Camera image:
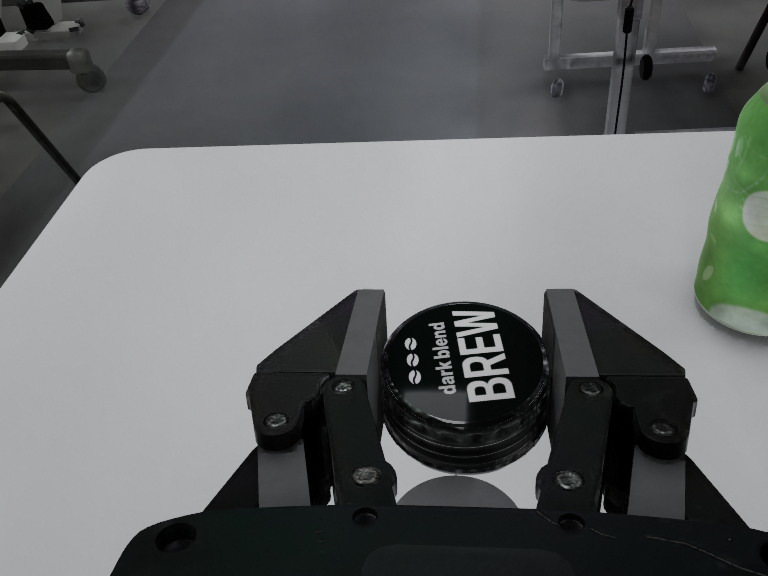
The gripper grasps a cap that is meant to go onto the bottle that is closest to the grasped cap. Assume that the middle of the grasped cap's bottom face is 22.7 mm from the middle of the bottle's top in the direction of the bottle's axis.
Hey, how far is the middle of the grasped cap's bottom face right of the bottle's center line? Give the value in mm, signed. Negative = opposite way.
3.4
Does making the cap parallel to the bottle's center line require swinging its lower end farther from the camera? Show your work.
Lower end at (464, 407)
10 mm back along its center line: (464, 380)
If it were straight, that would be at (463, 378)
The difference has a component of 1.7 px closer to the camera
At about 3.32 px/mm, that's 1.7 / 3.32 = 0.5 mm
Its top leans asin(0.5 / 10) = 3° that way, so its lower end points farther from the camera
Answer: No
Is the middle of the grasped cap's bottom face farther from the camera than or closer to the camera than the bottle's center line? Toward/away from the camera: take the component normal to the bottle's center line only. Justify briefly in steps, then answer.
Lower end at (464, 407), bottle at (455, 535)
Gap along the axis ≈ 22.7 mm
Pushed straight on, it lands at (466, 466)
Its miss has a component of 69.5 px farther from the camera
Scale that way ≈ 3.56 px/mm
Offset = 69.5 / 3.56 = 19.5 mm
Answer: Farther
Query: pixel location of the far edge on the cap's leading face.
(461, 347)
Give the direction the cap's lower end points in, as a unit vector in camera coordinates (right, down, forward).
[0.08, 0.72, 0.69]
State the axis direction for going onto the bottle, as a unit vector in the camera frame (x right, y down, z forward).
[0.09, 0.76, 0.65]
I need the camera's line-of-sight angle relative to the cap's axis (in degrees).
37
